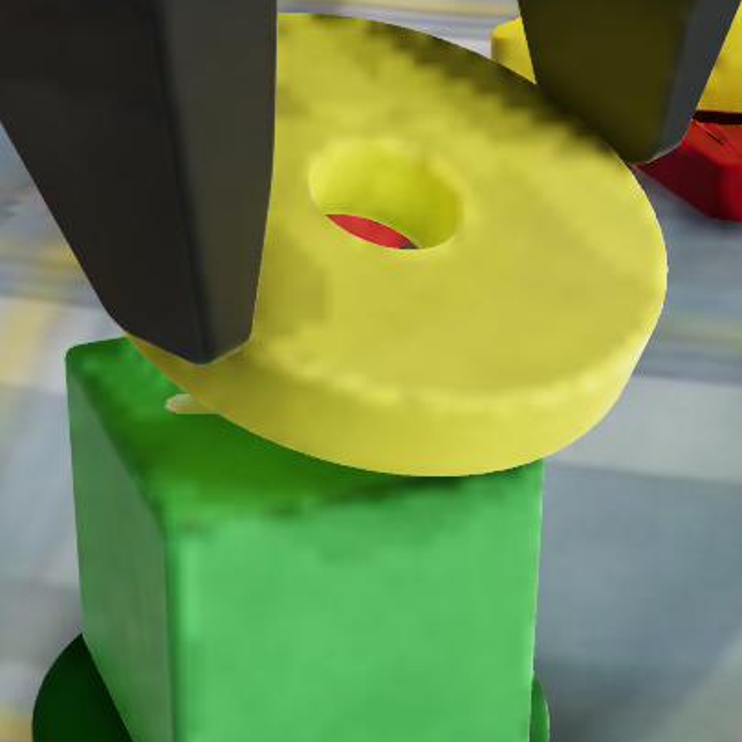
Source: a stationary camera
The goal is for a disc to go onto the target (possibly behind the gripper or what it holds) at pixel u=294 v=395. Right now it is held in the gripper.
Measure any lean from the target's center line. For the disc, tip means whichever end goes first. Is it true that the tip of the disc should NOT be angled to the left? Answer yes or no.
yes

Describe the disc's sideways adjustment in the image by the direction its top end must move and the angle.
Left, 15°

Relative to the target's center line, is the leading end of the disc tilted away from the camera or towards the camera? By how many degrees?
Away, 14°

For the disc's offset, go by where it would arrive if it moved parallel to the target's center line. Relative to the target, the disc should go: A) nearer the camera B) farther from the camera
A
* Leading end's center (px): [359, 269]
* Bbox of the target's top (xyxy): [58, 280, 552, 531]
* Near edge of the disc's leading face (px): [343, 470]
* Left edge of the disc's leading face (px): [78, 213]
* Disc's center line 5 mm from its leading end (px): [377, 220]
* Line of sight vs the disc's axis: 51°
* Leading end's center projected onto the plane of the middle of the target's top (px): [358, 381]
